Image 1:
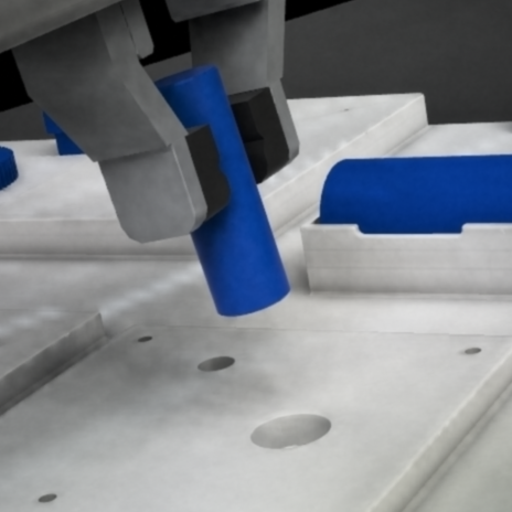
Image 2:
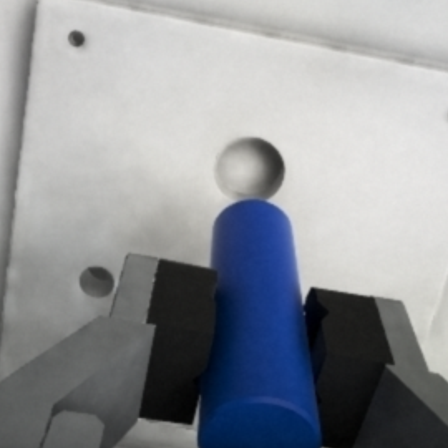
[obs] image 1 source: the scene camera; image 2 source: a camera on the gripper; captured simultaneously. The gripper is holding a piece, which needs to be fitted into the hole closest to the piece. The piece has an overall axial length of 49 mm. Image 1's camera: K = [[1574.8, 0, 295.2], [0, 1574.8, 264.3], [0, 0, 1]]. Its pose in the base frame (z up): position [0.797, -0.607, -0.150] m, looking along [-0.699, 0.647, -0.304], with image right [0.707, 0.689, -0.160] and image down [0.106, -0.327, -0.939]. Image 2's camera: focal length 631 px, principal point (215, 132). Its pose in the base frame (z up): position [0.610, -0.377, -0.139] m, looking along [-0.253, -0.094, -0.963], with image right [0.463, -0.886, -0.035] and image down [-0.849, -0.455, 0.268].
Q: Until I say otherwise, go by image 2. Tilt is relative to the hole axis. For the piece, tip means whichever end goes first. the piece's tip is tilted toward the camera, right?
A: yes

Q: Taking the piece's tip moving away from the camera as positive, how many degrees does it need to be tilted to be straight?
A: 9°

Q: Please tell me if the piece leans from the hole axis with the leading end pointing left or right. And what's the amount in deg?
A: 1° right

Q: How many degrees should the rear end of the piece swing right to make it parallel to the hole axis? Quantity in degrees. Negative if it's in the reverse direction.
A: 1

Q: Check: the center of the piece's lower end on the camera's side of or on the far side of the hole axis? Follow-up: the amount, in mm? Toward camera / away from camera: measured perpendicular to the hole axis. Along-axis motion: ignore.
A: 2.8 mm to the far side

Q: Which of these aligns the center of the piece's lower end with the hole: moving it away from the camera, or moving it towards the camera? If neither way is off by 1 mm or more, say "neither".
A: towards
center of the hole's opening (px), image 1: (290, 430)
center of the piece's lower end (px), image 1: (254, 301)
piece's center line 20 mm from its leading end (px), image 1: (224, 212)
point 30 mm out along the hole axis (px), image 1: (267, 298)
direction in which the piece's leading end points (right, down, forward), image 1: [0.30, 0.92, 0.25]
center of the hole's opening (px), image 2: (248, 171)
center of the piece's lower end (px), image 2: (252, 233)
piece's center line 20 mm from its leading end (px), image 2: (254, 298)
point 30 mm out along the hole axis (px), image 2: (251, 221)
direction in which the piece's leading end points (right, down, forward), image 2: [0.03, -0.41, 0.91]
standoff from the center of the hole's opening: 29.5 mm
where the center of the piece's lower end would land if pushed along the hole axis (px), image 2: (249, 182)
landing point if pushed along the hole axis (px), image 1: (277, 431)

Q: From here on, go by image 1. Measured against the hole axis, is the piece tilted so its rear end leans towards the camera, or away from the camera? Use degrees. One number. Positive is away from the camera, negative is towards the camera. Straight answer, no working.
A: 3
